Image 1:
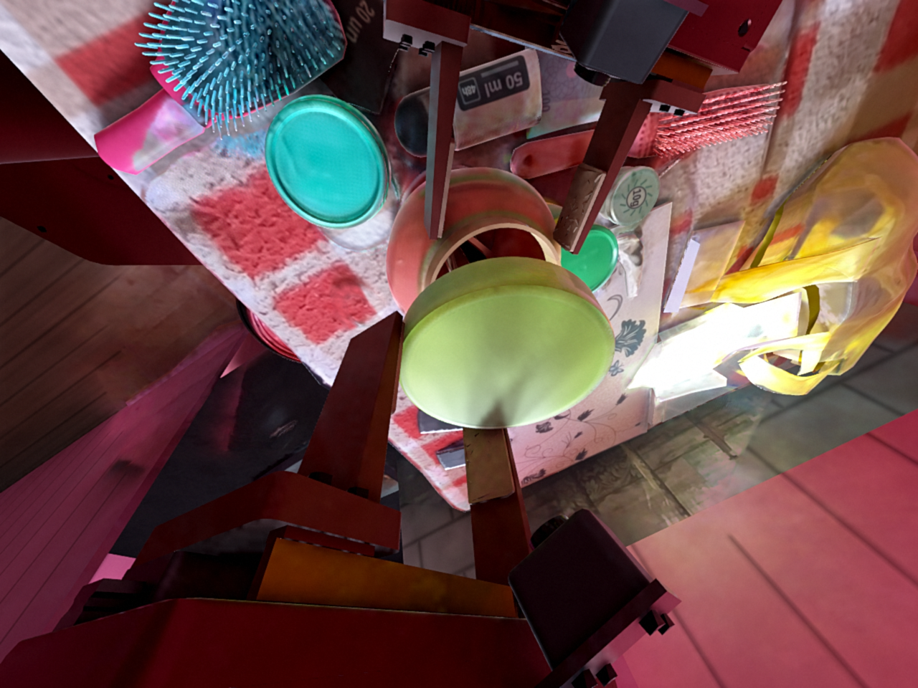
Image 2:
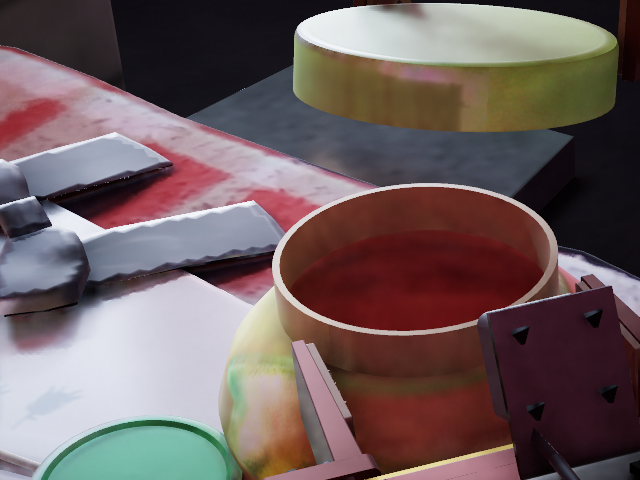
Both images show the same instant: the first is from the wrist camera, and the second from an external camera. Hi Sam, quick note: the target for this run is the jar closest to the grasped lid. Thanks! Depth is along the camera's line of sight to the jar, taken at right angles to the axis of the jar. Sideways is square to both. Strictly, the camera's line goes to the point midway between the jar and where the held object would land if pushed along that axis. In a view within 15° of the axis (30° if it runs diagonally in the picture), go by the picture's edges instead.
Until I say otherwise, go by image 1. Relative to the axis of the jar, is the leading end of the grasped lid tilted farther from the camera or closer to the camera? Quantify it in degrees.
Closer, 1 deg
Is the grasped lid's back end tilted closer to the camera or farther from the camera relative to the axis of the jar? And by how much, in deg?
Farther, 1 deg
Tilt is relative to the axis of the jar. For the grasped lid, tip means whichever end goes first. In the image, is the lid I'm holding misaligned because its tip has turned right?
Yes
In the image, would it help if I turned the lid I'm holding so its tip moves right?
No
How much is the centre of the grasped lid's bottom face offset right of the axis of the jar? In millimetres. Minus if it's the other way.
-13.0
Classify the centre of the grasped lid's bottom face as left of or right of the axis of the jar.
Left
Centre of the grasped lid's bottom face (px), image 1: (498,346)
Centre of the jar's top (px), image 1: (497,296)
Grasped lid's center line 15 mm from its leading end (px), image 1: (503,373)
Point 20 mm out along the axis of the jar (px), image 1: (510,313)
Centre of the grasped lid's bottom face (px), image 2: (453,91)
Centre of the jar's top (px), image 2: (413,253)
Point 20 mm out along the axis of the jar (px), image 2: (409,190)
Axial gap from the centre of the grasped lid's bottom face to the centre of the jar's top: 44.7 mm
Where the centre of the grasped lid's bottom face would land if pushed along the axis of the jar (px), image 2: (461,236)
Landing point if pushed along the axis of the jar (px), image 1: (471,300)
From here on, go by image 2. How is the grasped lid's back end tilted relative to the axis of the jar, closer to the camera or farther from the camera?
Farther
